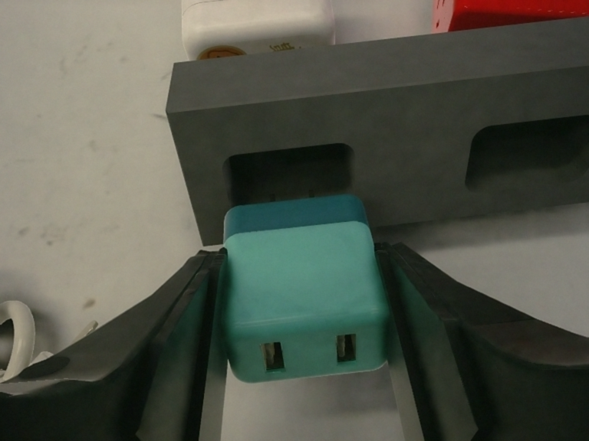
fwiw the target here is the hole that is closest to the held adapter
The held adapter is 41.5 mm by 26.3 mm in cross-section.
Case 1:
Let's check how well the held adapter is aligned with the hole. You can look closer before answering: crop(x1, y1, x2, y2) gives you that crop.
crop(60, 30, 400, 370)
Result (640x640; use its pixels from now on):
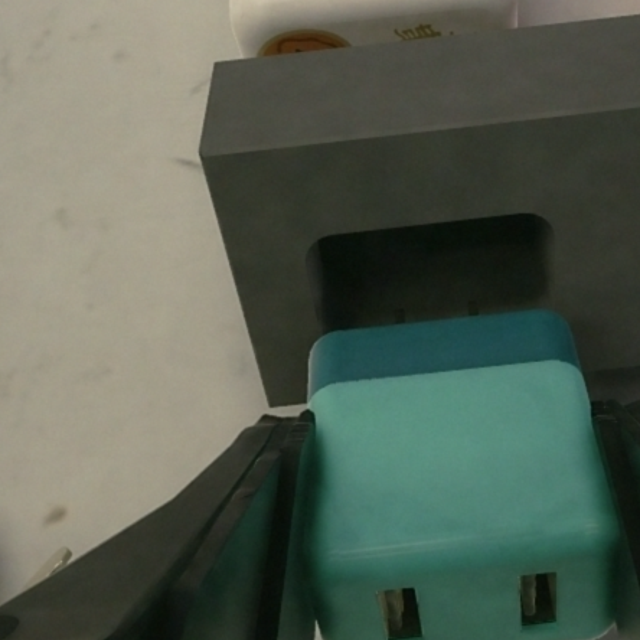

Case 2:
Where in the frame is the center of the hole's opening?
[434, 288]

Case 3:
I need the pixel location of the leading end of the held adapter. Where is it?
[436, 312]

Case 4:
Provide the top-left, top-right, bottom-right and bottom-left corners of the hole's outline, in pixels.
[299, 238], [554, 209], [555, 333], [325, 359]

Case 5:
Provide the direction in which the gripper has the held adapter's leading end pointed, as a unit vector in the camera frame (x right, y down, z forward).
[-0.07, -0.67, 0.74]

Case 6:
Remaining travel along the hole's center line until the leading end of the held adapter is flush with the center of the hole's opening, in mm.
2 mm

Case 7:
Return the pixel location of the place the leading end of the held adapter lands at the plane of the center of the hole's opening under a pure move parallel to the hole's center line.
[435, 306]

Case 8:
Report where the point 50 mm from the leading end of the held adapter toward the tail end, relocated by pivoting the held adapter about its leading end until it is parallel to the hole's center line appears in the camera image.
[464, 540]

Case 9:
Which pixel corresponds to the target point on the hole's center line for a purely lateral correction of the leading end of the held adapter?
[434, 294]

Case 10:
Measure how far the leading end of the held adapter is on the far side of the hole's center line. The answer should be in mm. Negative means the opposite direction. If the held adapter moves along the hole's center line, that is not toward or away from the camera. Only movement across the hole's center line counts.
4

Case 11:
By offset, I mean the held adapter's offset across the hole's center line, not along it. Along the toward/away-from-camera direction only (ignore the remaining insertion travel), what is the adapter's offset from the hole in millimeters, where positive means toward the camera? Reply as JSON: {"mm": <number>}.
{"mm": -4}

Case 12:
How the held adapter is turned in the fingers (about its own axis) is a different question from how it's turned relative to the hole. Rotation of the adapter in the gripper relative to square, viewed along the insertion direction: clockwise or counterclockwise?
Counterclockwise

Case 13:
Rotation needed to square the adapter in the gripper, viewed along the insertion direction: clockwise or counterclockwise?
Clockwise

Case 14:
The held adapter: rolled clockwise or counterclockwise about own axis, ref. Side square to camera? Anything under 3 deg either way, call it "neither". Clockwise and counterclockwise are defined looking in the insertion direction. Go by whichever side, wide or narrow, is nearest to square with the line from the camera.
neither

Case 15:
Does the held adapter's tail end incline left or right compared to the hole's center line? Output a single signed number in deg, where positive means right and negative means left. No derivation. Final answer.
-1

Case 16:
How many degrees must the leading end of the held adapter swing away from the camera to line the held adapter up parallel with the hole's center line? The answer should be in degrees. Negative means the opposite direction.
0

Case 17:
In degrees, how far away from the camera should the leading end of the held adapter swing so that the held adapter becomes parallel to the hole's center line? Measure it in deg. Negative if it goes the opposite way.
0
